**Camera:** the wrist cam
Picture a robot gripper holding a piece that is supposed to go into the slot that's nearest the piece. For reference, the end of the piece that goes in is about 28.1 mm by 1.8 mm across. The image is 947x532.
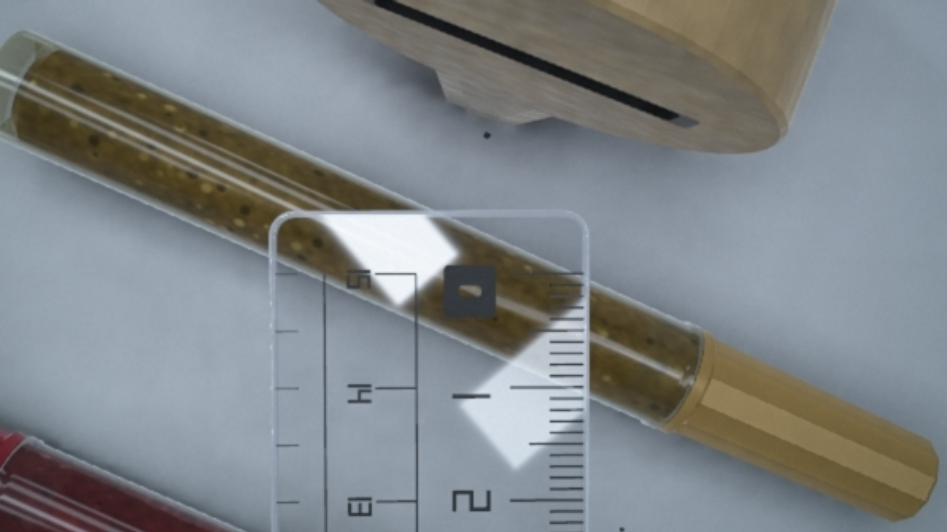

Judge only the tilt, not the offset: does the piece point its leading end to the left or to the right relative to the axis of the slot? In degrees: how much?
left, 21°
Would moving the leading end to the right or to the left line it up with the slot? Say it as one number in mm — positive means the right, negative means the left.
+3.4
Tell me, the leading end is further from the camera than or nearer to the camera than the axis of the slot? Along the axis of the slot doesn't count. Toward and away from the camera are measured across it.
nearer
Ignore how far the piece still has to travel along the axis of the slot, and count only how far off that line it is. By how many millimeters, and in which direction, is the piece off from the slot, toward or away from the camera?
8.2 mm toward the camera
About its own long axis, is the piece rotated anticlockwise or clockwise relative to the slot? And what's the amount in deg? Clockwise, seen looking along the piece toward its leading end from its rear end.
anticlockwise, 3°
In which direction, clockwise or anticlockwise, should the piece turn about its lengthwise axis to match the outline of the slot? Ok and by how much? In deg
clockwise, 3°
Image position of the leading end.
(429, 210)
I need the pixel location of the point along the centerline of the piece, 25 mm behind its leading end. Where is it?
(430, 492)
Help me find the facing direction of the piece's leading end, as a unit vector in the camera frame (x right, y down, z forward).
[0.00, -1.00, -0.03]
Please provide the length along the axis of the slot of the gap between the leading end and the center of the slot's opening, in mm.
17.2 mm
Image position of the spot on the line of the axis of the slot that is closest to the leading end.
(463, 227)
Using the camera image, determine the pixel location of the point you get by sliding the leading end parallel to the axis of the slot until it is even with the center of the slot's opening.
(498, 26)
